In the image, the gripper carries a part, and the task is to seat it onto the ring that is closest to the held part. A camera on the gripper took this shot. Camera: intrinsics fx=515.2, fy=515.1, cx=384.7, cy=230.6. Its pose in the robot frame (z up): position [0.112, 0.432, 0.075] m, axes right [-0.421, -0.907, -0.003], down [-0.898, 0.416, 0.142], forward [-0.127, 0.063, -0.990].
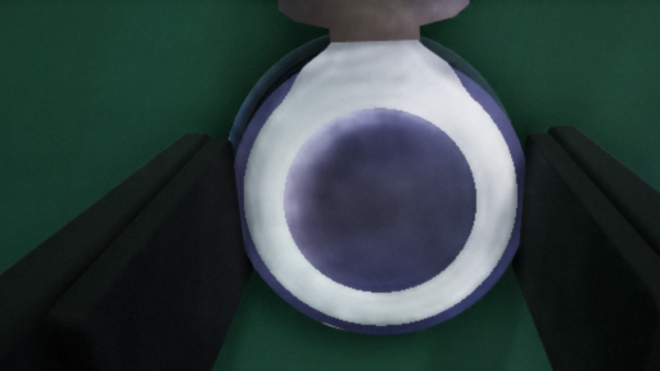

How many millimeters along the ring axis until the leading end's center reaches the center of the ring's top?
Can't tell exactly from nearly end-on: about 5 to 16 mm. A look from the side would settle it.
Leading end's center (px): x=378, y=156
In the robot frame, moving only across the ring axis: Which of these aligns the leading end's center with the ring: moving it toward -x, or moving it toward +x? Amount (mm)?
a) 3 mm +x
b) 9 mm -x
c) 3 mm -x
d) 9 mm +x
c
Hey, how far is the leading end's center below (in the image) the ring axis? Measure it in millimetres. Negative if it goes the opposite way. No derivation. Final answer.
-4
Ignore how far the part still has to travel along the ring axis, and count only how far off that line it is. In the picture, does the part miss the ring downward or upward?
It misses upward in the picture.
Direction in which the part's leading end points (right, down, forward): [0.01, -0.35, 0.94]
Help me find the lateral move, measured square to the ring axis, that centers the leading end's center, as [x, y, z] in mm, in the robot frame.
[-3.5, 3.0, 0.0]
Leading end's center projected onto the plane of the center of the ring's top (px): x=379, y=156
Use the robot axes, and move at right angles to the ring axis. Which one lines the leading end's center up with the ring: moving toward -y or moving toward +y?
+y
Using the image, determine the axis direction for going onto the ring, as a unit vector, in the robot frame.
[0.00, 0.00, -1.00]
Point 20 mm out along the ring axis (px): x=367, y=192
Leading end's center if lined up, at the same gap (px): x=370, y=186
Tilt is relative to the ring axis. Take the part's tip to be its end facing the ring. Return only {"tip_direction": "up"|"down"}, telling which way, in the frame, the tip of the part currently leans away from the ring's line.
{"tip_direction": "up"}
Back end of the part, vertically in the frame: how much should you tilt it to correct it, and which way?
12°, up
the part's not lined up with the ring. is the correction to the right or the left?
to the left
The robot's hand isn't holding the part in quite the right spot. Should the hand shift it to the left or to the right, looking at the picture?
It should shift it to the left.
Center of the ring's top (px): x=372, y=184
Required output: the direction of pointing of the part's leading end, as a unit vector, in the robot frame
[0.19, -0.10, -0.98]
